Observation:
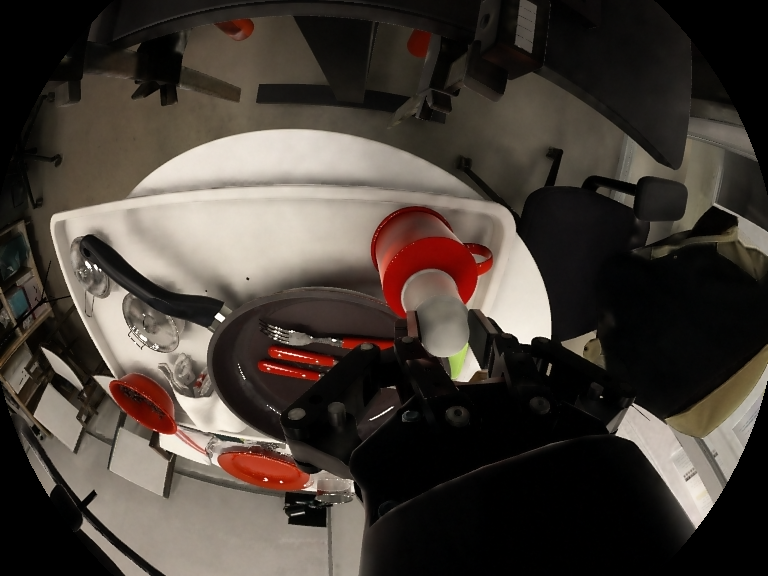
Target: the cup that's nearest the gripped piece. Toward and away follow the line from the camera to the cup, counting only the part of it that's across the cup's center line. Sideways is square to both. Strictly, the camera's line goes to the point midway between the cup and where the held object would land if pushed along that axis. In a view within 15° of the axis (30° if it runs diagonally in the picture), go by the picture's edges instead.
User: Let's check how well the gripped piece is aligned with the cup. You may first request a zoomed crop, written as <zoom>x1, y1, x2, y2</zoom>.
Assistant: <zoom>320, 180, 560, 420</zoom>
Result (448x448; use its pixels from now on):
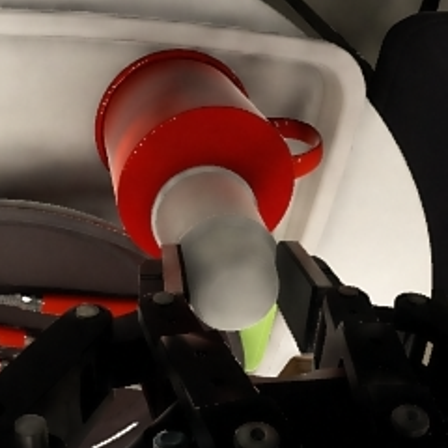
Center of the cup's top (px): (209, 194)
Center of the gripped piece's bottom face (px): (204, 217)
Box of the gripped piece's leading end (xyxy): [151, 165, 256, 266]
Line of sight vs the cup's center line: 33 deg
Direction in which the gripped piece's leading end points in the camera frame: [0.01, -0.31, 0.95]
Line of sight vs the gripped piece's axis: 22 deg
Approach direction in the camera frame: [-0.09, -0.50, 0.86]
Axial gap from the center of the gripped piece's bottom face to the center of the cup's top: 6.5 mm
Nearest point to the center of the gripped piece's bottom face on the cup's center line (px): (213, 201)
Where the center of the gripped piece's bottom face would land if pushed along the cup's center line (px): (201, 209)
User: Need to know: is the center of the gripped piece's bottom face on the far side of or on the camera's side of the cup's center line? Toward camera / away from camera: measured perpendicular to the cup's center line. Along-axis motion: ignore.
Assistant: Far side
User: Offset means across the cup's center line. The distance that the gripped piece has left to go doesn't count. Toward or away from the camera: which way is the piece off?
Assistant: Away from the camera
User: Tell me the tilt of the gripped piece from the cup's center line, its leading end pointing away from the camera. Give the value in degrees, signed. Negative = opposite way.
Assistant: 13
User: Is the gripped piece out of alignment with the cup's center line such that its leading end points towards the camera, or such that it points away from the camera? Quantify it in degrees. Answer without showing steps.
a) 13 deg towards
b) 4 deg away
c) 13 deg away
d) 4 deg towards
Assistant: c
